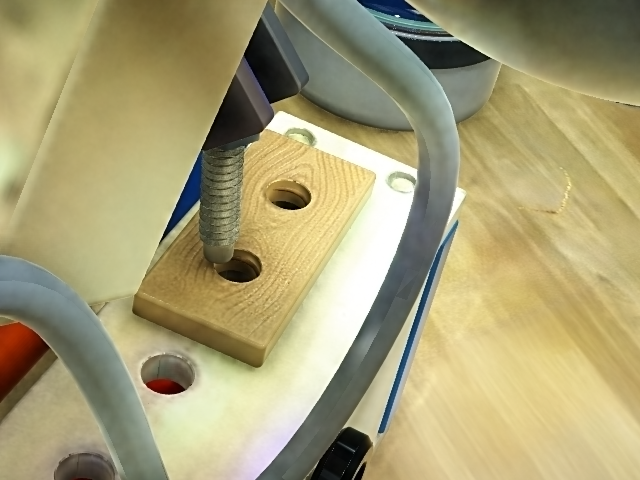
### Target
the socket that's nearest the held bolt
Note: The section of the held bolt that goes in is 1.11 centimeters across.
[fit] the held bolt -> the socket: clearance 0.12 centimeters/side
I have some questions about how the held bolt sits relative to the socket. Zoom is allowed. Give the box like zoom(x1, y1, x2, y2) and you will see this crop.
zoom(140, 110, 340, 310)
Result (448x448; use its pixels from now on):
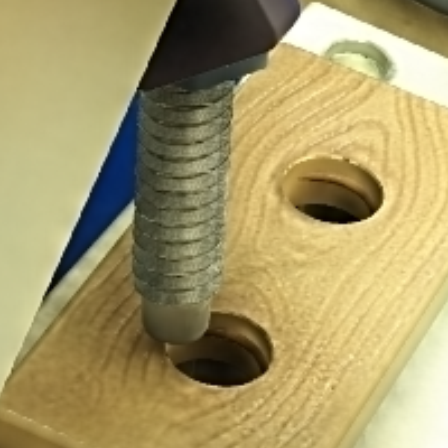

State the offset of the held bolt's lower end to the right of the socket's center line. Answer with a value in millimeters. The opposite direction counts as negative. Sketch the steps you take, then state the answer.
Leading end at [174, 326], socket at [219, 347]
Gap along the axis ≈ 2.9 mm
Pushed straight in, it lands at [172, 343]
Its miss has a component of 47.0 px to the left
Scale that way ≈ 7.94 px/mm
Offset = 47.0 / 7.94 = 5.9 mm
=> -5.9

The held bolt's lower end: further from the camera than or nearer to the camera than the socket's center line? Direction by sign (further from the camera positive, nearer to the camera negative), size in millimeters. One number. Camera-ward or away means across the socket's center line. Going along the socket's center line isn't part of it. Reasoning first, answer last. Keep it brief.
Leading end at [174, 326], socket at [219, 347]
Gap along the axis ≈ 2.9 mm
Pushed straight in, it lands at [172, 343]
Its miss has a component of 4.5 px nearer to the camera
Scale that way ≈ 5.45 px/mm
Offset = 4.5 / 5.45 = 0.8 mm
=> -0.8

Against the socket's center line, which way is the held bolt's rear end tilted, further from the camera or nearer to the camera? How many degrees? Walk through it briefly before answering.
Leading end at [174, 326]
30 mm back along its center line: [184, 128]
If it were straight, that would be at [206, 144]
The difference has a component of 13.6 px further from the camera
At about 5.35 px/mm, that's 13.6 / 5.35 = 2.5 mm
Its rear end leans asin(2.5 / 30) = 5° that way, so its leading end points nearer to the camera
=> Further, 5°

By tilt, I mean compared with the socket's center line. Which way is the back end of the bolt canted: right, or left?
It's canted left.

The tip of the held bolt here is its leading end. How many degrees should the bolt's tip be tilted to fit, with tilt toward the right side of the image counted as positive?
-6°
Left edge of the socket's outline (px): [165, 337]
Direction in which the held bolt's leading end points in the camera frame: [-0.08, 0.79, 0.60]
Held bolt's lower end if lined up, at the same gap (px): [222, 330]
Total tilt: 8°
